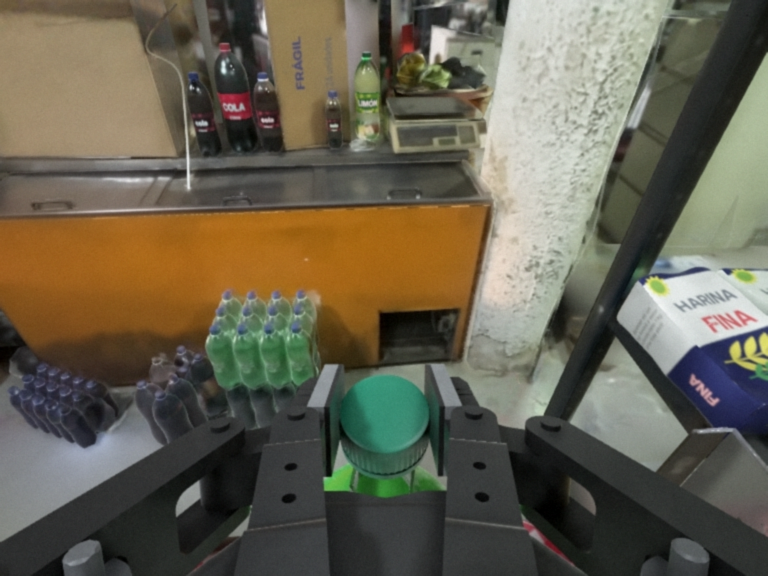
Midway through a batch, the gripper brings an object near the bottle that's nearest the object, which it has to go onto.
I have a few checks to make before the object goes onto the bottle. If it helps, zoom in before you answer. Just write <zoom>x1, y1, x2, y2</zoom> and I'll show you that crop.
<zoom>300, 370, 500, 570</zoom>
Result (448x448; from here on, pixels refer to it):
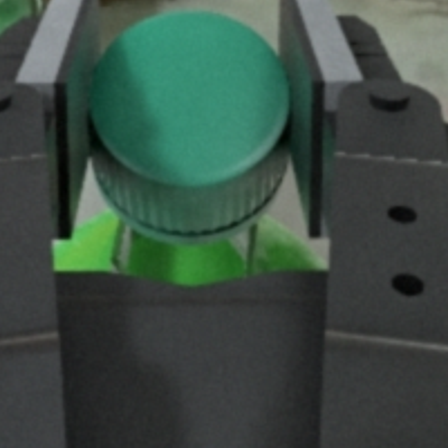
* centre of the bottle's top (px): (185, 241)
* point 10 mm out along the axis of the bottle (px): (186, 210)
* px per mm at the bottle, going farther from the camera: 5.7
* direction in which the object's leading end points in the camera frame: [0.00, 0.77, 0.64]
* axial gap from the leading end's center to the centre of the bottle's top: 23.9 mm
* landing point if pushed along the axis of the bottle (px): (187, 224)
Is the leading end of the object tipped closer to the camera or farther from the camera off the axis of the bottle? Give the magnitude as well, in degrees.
2° farther
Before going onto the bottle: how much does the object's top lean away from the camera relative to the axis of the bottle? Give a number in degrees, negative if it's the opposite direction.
-2
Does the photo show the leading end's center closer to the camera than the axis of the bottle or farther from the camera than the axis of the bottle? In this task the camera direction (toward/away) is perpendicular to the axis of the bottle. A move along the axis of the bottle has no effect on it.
farther
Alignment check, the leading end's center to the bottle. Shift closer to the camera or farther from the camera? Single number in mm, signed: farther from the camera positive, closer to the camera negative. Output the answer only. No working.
-3.0
